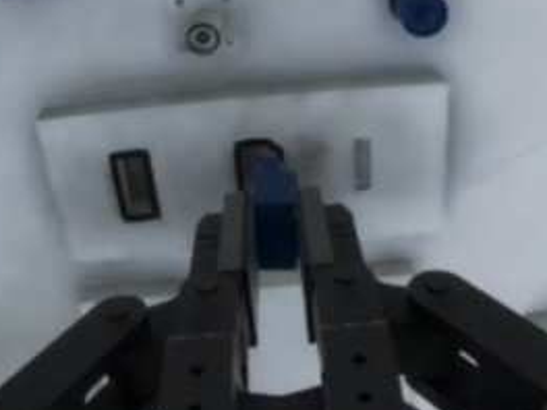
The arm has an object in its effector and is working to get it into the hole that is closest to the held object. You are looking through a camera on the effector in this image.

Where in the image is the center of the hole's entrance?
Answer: (261, 174)

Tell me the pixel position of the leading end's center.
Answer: (272, 185)

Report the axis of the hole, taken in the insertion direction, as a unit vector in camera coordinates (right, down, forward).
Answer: [-0.04, -0.57, 0.82]

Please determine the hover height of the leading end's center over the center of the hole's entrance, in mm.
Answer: 6.1 mm

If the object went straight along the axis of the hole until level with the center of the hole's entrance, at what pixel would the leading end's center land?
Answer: (271, 175)
